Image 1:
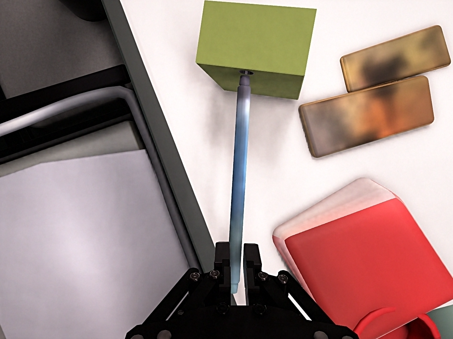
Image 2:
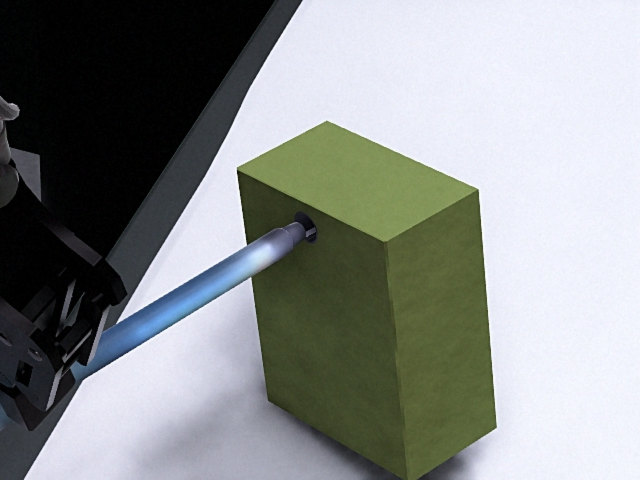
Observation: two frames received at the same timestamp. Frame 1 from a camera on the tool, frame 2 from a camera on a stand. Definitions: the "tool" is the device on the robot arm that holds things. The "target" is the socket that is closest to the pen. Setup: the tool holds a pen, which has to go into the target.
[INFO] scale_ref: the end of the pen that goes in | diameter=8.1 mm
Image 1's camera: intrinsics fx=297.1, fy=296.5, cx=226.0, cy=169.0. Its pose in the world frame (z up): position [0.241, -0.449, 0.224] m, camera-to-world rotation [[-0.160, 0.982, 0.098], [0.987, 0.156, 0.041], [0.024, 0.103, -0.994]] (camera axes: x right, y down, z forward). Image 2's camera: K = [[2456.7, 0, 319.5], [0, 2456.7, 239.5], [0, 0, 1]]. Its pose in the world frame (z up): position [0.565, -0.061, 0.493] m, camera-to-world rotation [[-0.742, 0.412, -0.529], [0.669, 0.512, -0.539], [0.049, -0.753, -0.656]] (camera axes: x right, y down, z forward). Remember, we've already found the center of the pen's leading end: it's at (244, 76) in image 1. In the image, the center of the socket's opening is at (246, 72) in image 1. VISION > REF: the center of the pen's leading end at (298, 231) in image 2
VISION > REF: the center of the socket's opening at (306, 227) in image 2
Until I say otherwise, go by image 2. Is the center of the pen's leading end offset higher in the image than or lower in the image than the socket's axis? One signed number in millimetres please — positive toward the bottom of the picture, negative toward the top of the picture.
-0.2
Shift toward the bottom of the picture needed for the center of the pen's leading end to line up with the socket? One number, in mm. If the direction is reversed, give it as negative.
0.2
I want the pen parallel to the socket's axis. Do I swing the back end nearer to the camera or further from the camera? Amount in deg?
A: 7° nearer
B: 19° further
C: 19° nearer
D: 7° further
D
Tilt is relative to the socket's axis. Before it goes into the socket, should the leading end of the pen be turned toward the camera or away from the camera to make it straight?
toward
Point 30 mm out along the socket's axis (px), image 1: (238, 122)
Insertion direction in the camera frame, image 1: [0.16, -0.98, -0.10]
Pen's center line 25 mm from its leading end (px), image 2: (238, 267)
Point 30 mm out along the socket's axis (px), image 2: (225, 272)
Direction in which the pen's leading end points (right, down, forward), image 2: [0.66, -0.41, 0.63]
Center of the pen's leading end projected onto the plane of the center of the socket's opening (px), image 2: (304, 227)
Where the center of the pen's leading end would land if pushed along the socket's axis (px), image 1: (245, 72)
